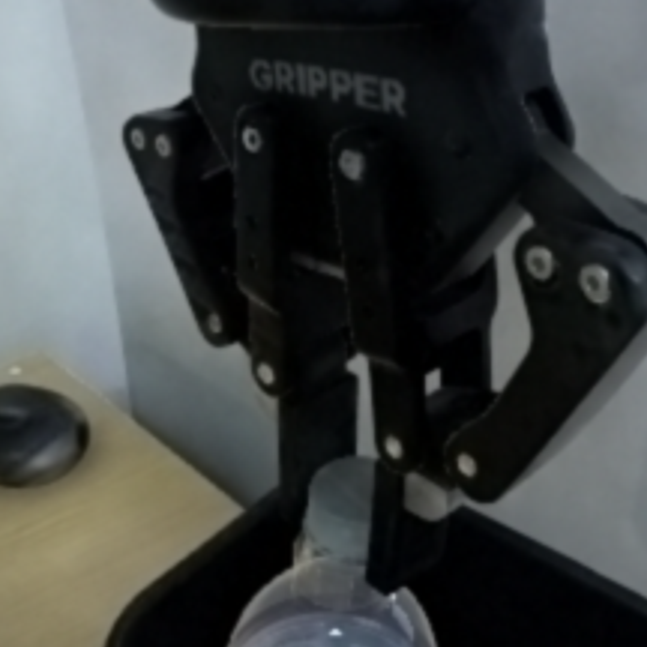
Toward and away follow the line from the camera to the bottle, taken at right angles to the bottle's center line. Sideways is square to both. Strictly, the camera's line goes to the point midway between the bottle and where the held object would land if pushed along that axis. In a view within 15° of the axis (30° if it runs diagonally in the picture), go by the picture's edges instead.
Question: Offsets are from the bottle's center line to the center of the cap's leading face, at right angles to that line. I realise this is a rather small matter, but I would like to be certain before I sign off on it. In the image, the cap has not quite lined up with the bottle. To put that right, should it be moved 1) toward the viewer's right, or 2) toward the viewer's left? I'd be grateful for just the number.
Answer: 2
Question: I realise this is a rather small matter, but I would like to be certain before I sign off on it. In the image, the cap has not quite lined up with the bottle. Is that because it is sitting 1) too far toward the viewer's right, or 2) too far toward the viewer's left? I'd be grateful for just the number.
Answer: 1
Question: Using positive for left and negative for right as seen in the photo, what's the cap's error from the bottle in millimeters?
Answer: -3.7 mm
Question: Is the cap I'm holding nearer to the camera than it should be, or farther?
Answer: It's farther than it should be.
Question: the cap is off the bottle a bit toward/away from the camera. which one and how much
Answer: away, 5.2 mm
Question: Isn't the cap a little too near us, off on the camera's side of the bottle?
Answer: No
